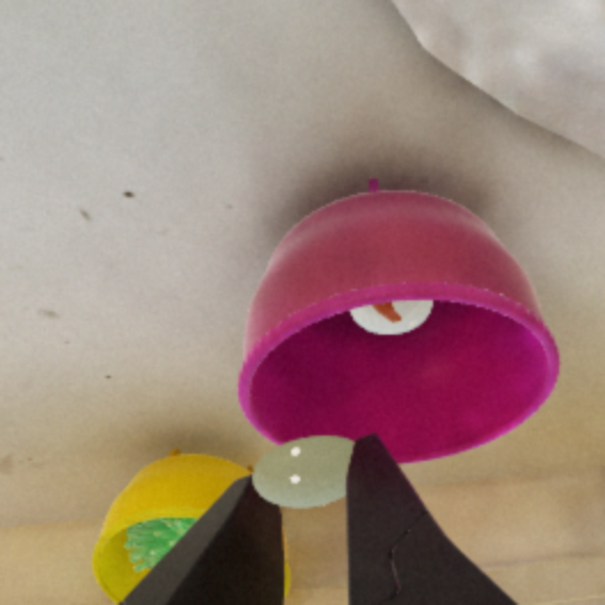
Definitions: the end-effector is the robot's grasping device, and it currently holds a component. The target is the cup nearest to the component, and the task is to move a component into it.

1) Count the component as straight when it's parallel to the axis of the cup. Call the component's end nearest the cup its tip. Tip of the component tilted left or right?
Left

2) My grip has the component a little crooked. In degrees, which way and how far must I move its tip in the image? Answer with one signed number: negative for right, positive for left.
-7.6°

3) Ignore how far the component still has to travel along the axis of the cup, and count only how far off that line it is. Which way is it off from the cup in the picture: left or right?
Left

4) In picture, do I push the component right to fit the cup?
Yes

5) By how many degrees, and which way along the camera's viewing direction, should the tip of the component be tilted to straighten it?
2.2° away from the camera

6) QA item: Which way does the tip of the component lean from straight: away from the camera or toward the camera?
The tip leans 2.2° toward the camera.
